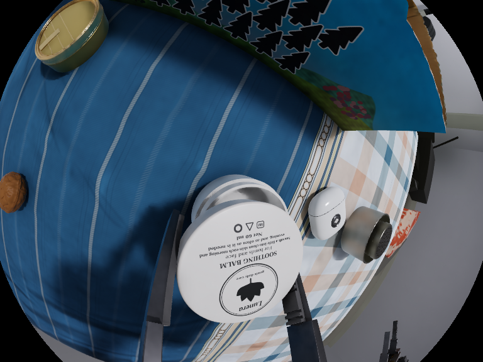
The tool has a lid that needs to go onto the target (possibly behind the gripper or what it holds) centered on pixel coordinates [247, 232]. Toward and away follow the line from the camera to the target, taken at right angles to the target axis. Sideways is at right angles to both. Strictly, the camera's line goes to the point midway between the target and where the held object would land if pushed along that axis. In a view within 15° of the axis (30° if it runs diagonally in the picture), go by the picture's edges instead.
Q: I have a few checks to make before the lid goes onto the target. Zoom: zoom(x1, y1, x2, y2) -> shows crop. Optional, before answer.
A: zoom(50, 102, 310, 362)
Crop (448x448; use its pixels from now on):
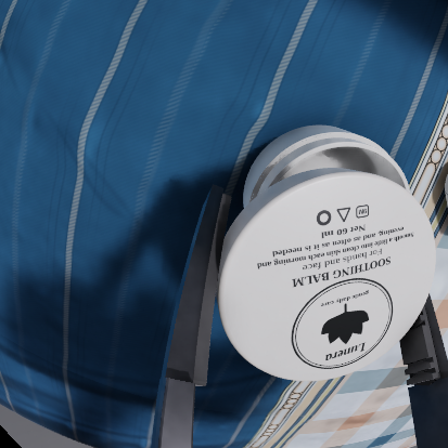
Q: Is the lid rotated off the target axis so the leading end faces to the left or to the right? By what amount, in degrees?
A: Left, 9°
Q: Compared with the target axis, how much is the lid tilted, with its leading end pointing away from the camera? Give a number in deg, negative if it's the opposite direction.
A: +6
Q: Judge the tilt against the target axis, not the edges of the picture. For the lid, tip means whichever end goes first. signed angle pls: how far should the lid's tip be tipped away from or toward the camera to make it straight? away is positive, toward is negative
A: -6°
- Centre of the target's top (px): (340, 224)
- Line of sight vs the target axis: 34°
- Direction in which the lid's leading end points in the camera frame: [-0.41, 0.01, 0.91]
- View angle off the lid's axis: 35°
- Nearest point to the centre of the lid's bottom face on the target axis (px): (366, 253)
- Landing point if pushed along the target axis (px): (308, 243)
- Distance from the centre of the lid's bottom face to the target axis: 14 mm
